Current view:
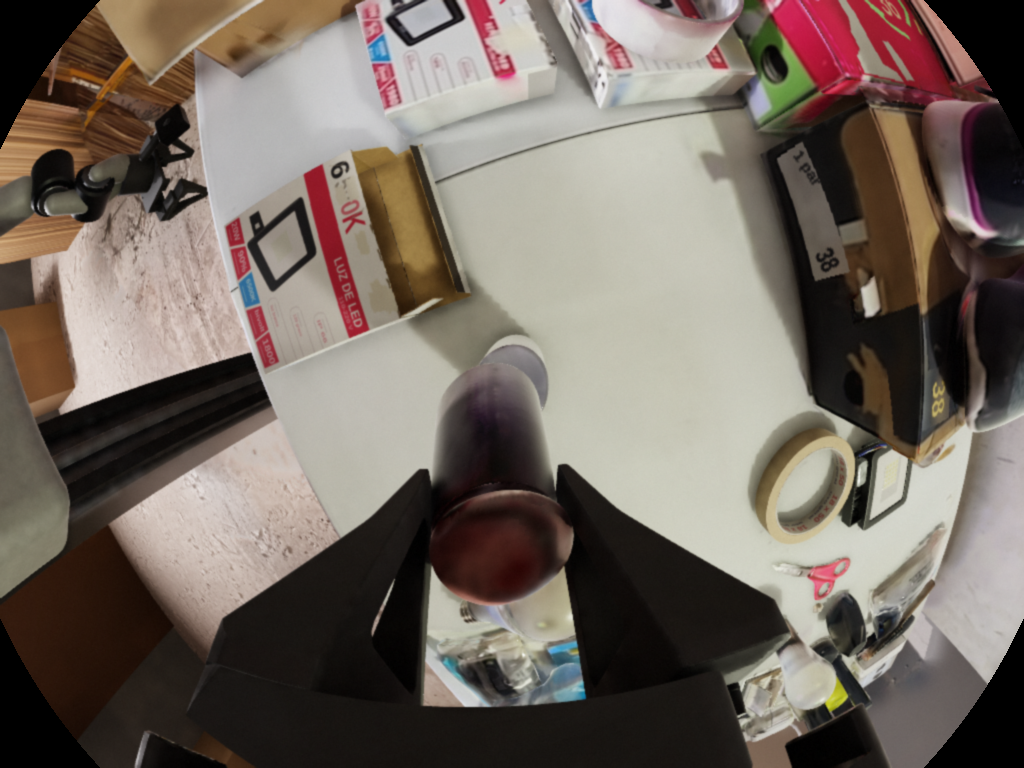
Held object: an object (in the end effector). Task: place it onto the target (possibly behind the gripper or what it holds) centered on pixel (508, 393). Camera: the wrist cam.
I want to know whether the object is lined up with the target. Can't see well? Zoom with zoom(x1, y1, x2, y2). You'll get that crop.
zoom(320, 190, 720, 590)
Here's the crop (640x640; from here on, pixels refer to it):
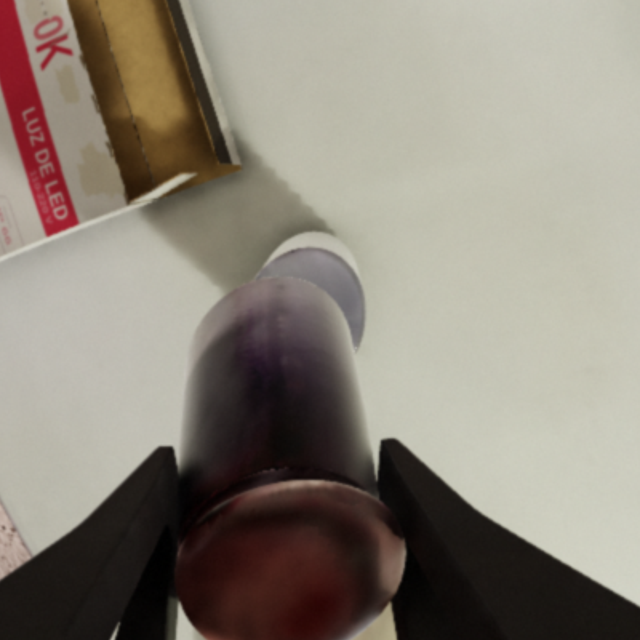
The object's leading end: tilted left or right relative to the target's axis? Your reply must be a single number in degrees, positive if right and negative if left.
-11
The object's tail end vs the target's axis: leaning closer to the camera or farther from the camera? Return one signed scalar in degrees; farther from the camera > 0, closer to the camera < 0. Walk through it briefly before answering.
If it were straight, the object would be seen about 20° from end-on
It's seen about 33° from end-on
Its tail end leans 33 - 20 = 13° farther from the camera, so its leading end points closer to the camera
Answer: 13
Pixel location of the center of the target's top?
(301, 325)
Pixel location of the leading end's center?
(267, 367)
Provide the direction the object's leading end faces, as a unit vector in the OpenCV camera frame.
[-0.08, -0.47, 0.88]
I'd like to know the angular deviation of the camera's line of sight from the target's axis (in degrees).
15
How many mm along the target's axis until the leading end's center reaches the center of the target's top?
42.6 mm
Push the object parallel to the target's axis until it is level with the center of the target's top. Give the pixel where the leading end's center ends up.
(282, 323)
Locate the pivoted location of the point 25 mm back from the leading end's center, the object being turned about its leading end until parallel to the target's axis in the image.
(255, 406)
